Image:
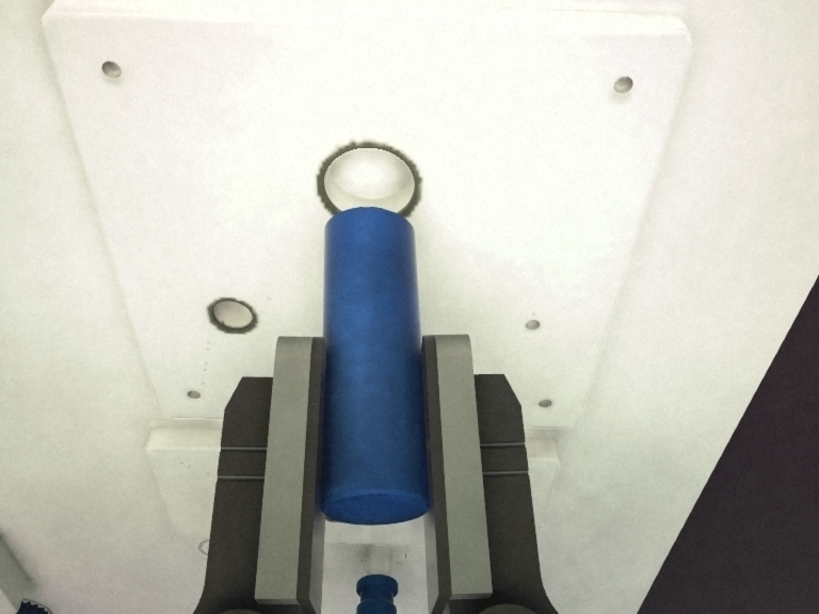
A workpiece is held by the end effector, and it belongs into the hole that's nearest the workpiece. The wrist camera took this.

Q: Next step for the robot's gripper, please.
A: Swing the workpiece's tail end 4° left and 14° closer to the camera, pivoting on its leading end. Move the workpiece 0.8 mm left and 6.0 mm farther from the camera. Then guide it straight in.
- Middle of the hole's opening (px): (369, 187)
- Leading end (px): (369, 231)
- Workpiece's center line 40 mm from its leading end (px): (374, 450)
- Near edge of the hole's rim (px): (372, 148)
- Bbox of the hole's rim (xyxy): [323, 148, 414, 222]
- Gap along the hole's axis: 20.8 mm
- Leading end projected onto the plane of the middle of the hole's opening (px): (375, 162)
